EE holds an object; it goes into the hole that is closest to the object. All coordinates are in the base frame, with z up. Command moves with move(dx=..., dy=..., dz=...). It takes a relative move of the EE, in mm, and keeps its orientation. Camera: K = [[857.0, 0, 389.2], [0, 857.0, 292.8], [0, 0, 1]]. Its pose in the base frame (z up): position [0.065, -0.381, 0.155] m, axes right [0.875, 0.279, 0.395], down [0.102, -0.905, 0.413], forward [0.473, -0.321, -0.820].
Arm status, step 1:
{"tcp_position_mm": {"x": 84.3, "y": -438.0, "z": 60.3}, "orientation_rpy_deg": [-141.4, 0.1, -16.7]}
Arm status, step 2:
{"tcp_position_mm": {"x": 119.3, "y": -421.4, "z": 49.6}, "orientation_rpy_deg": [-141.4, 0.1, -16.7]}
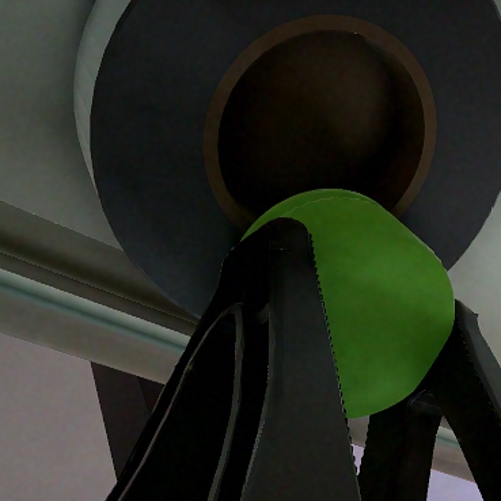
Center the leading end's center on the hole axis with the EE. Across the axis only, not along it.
move(dx=-3.9, dy=20.7, dz=0.0)

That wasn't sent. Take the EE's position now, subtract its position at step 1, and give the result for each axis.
{"x": 35.0, "y": 16.6, "z": -10.7}

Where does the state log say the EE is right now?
{"x": 119.3, "y": -421.4, "z": 49.6}

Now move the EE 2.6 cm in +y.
move(dx=0.0, dy=26.0, dz=0.0)
